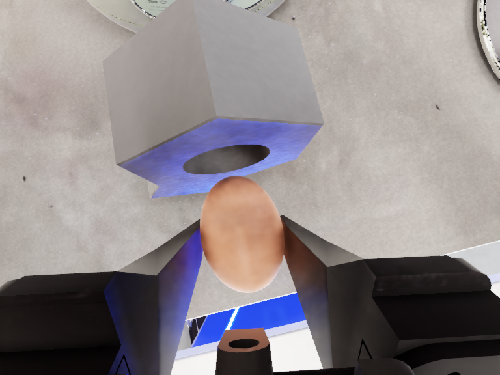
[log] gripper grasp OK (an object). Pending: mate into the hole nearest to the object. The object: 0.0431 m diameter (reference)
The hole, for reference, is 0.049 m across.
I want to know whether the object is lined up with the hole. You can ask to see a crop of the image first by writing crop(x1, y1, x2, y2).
crop(80, 90, 360, 370)
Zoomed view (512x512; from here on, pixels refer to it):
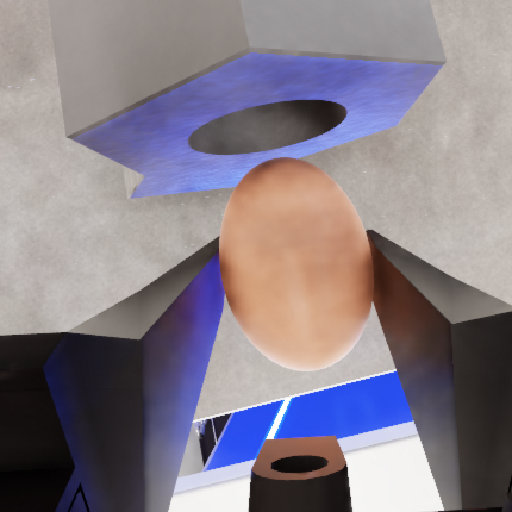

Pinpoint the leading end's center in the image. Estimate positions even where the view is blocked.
(273, 158)

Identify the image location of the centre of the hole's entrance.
(269, 131)

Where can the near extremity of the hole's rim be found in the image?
(263, 104)

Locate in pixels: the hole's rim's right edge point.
(346, 115)

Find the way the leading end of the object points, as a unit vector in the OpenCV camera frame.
[-0.21, -0.98, -0.03]

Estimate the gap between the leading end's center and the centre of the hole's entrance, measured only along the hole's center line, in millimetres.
10.3 mm

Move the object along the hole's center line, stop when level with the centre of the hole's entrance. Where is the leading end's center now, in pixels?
(266, 124)

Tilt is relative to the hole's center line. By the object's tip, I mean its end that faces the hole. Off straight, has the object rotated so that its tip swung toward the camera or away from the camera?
Toward the camera

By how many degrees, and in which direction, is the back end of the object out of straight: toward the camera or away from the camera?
11°, away from the camera

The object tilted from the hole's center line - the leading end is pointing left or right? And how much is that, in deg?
0 deg

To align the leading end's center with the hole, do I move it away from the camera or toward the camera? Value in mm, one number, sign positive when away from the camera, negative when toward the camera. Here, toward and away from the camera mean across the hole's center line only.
7.3

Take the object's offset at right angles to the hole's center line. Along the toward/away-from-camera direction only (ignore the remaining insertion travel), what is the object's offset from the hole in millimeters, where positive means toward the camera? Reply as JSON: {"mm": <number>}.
{"mm": 7.3}

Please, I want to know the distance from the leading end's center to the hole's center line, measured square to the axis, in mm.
7.3 mm
